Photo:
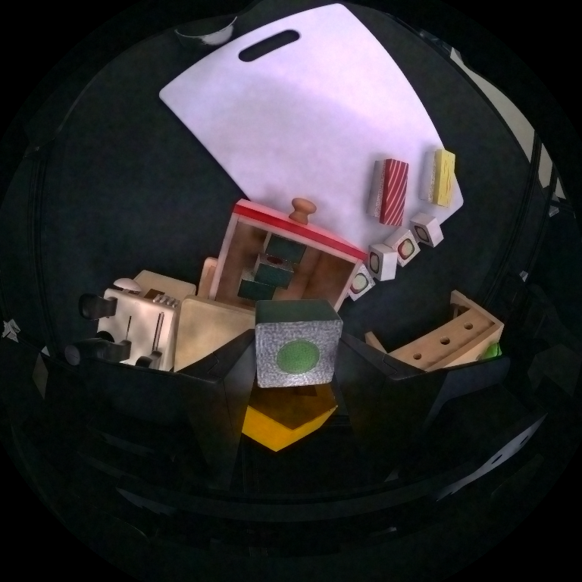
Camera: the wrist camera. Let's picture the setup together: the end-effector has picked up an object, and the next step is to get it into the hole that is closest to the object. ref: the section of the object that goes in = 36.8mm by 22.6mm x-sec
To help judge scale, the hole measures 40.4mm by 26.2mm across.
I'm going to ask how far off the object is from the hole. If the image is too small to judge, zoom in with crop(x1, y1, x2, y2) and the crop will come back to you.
crop(190, 310, 360, 480)
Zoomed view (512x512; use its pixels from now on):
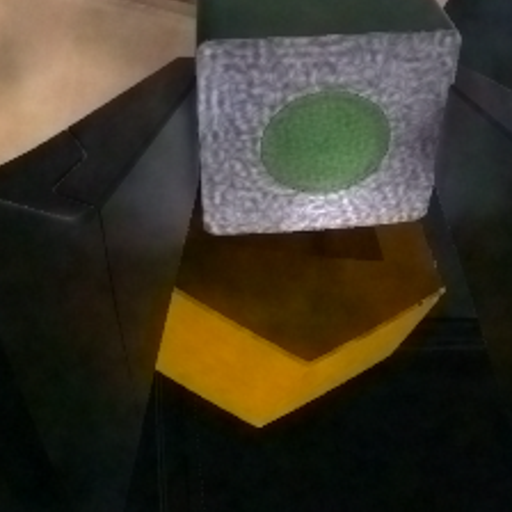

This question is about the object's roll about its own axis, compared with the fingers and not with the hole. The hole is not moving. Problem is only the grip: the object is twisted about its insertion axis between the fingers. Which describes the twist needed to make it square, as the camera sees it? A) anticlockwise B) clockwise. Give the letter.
B

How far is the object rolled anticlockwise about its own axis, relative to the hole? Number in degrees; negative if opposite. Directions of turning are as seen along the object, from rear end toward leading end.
-2

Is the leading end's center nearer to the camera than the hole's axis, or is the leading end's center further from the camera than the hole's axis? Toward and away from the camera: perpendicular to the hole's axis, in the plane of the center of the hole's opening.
Nearer

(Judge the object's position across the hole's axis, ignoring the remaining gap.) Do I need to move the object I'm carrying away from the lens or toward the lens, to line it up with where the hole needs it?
I need to move it away from the lens.

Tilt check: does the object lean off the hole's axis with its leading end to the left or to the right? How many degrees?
18° right

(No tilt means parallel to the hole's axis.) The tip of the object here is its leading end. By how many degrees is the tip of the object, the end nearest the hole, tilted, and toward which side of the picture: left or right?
18° to the right

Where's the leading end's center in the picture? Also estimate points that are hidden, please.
(308, 187)

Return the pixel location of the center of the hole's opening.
(280, 202)

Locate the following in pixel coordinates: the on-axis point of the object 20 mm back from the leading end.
(313, 94)

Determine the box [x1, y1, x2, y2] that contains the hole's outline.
[182, 140, 384, 263]

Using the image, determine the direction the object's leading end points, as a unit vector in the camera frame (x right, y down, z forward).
[-0.03, 0.93, 0.37]

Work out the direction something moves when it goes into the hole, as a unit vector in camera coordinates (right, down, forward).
[-0.36, 0.86, 0.36]

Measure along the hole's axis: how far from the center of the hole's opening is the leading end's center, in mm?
15.9 mm

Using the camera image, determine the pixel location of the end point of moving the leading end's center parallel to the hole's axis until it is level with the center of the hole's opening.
(277, 243)

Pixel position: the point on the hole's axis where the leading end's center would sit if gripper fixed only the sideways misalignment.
(309, 147)
